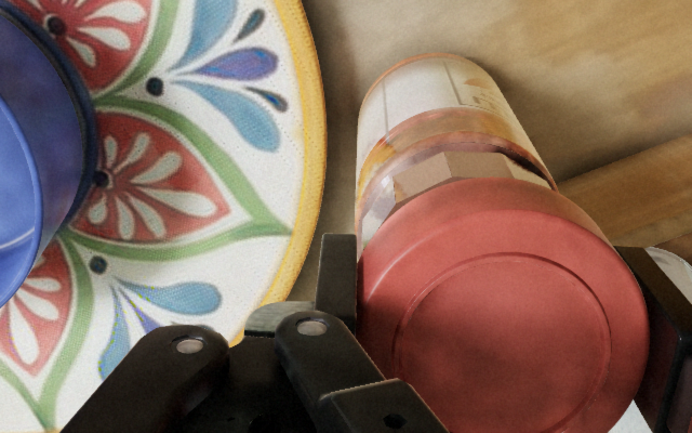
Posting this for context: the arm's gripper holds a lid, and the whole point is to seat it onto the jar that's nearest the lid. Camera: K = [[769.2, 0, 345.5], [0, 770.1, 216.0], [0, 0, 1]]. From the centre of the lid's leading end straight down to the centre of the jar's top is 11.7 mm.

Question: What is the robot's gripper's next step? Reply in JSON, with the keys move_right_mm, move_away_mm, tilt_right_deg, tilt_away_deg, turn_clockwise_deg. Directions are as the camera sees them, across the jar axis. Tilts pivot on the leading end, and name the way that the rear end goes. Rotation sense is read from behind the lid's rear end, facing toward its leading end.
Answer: {"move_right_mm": -0.7, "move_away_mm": -0.5, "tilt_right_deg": -2, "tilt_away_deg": 6, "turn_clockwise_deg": 0}
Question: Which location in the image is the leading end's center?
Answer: [484, 309]
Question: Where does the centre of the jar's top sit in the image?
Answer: [471, 280]
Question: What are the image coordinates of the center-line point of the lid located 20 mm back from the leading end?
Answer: [502, 355]
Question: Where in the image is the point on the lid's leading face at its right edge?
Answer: [618, 269]
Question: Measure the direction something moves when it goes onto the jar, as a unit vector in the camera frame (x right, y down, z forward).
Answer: [0.01, -0.40, 0.91]
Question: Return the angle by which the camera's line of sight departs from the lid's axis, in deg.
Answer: 26°
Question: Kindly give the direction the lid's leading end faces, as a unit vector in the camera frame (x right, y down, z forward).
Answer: [0.00, -0.30, 0.95]
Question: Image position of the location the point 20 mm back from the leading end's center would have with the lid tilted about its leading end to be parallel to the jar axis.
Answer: [501, 365]
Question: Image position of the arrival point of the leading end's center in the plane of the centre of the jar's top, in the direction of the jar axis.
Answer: [475, 281]
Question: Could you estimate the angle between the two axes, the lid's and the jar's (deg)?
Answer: 6°
